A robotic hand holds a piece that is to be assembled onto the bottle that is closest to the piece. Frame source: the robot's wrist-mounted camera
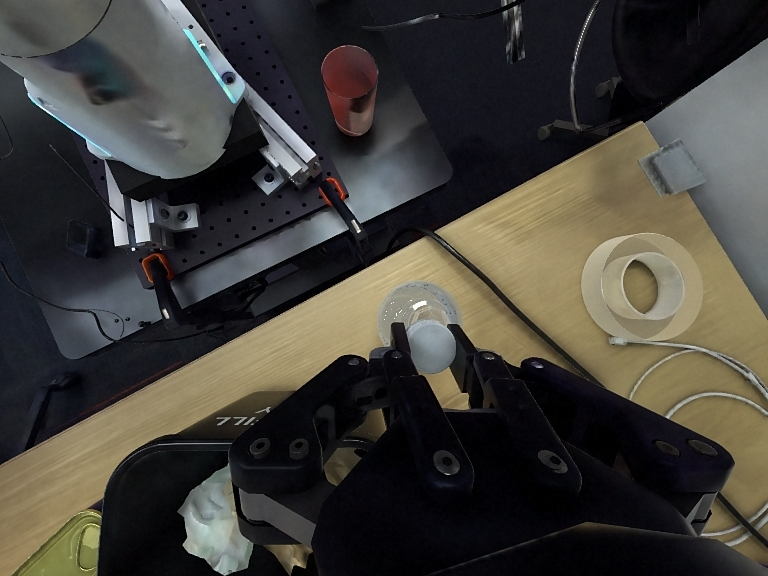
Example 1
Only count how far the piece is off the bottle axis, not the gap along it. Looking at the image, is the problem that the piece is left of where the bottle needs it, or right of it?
It's left of it.
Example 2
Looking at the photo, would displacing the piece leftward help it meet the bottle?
No
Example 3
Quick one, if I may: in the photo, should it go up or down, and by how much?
Up, 9.8 mm
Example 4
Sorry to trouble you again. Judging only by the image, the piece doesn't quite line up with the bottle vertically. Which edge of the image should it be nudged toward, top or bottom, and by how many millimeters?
Top, 9.8 mm
